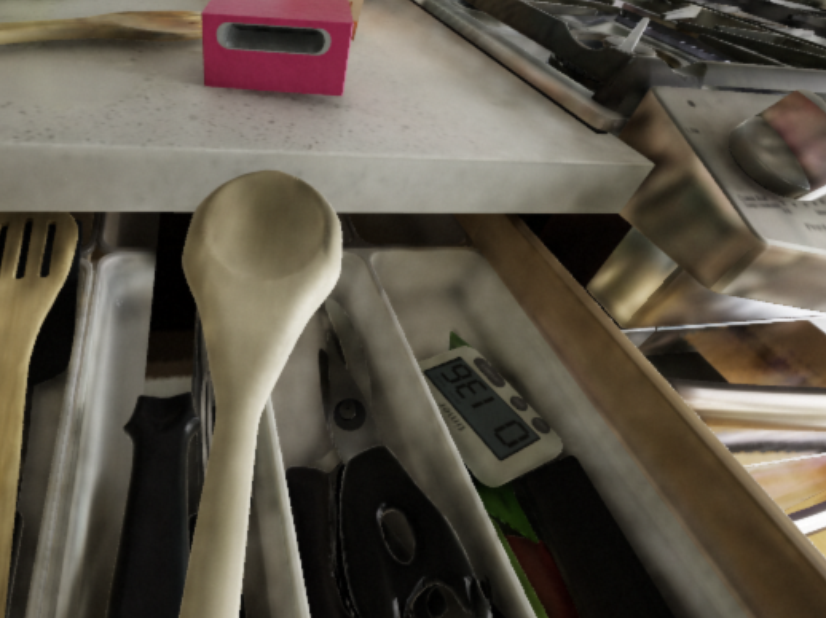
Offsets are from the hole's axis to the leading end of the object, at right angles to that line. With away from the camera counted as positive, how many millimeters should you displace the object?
-27.0 mm
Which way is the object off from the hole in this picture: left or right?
right
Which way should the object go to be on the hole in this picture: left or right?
left
